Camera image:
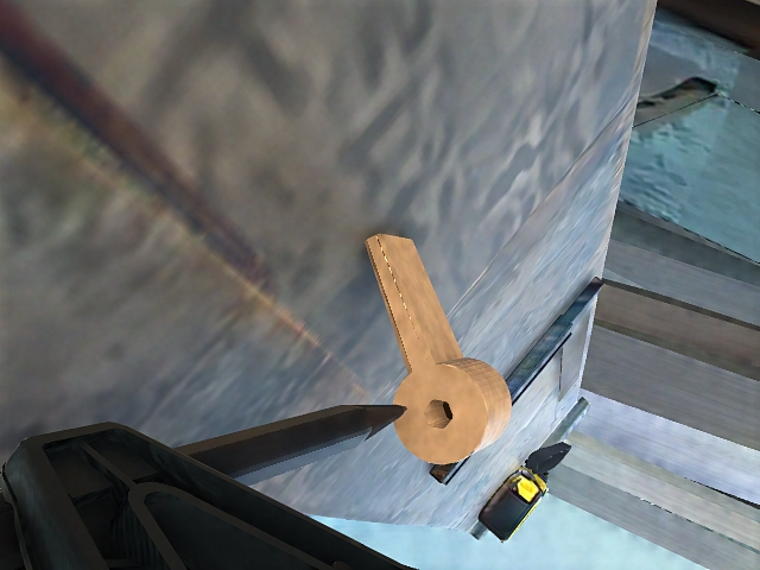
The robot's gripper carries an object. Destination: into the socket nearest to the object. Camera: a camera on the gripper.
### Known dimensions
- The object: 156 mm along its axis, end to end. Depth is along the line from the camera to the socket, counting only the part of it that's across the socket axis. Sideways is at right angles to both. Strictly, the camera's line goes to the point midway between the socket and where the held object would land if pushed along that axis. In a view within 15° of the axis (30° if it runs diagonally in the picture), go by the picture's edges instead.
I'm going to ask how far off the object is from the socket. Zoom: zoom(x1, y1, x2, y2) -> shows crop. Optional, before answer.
zoom(310, 300, 480, 470)
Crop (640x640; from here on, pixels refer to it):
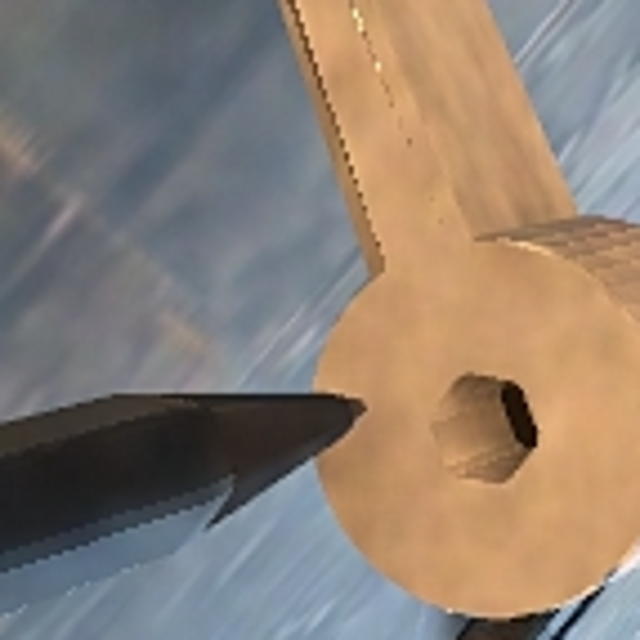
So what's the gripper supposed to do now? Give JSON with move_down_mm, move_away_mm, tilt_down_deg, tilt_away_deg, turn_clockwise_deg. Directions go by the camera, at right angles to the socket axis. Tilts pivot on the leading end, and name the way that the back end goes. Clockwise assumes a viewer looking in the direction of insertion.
{"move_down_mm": 3.1, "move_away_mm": -1.8, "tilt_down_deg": 0, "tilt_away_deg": -4, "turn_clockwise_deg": 0}
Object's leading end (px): [357, 407]
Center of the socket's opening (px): [483, 428]
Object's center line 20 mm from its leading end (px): [169, 466]
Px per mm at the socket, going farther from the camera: 17.7
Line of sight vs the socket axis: 20°
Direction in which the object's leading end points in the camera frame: [0.45, 0.00, 0.90]
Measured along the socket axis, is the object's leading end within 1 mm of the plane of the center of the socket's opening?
No
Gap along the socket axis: 11 mm
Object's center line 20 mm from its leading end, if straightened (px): [194, 459]
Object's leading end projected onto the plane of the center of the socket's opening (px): [435, 383]
